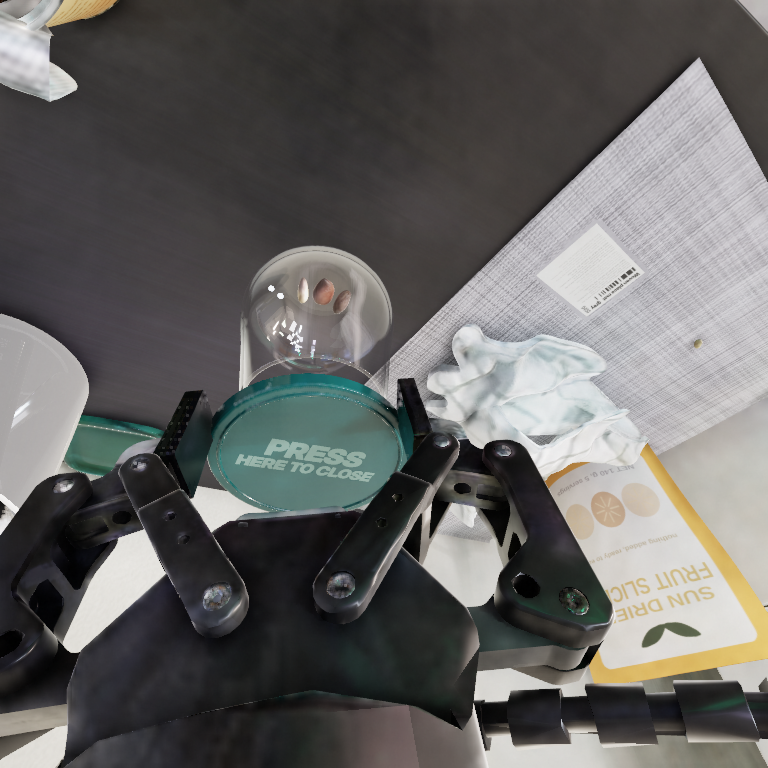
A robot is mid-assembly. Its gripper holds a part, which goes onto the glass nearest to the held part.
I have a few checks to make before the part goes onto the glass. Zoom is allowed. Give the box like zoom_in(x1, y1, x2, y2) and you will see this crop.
zoom_in(170, 290, 440, 560)
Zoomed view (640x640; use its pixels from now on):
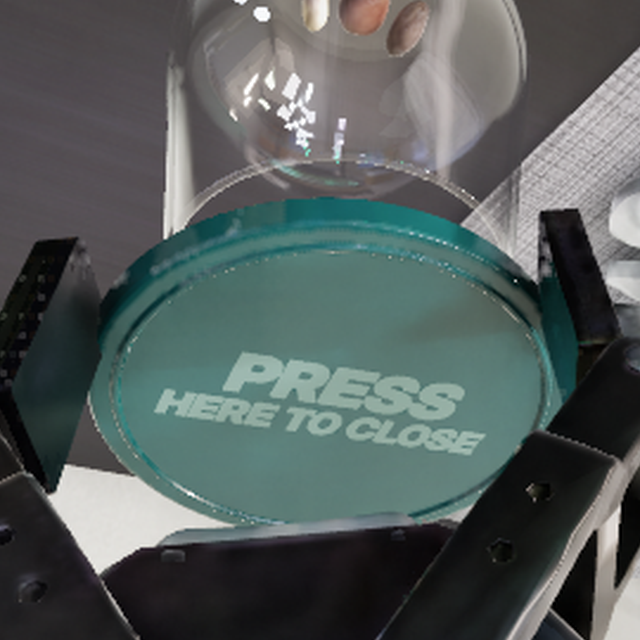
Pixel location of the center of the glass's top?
[342, 284]
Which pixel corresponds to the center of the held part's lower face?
[333, 378]
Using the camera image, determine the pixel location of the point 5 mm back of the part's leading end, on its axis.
[333, 398]
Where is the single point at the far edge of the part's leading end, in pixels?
[325, 514]
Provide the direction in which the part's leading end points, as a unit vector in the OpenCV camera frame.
[-0.11, -0.64, 0.76]
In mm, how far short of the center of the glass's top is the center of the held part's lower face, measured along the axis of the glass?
23.9 mm
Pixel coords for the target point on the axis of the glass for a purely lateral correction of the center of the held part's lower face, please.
[336, 379]
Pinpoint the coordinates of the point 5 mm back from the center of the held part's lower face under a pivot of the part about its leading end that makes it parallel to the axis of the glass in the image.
[332, 400]
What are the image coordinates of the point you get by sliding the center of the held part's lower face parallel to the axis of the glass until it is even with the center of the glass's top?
[339, 282]
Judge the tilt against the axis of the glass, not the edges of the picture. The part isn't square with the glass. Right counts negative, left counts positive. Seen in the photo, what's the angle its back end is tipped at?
-2°
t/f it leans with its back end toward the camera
true
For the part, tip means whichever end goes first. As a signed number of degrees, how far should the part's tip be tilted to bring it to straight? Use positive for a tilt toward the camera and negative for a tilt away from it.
+6°
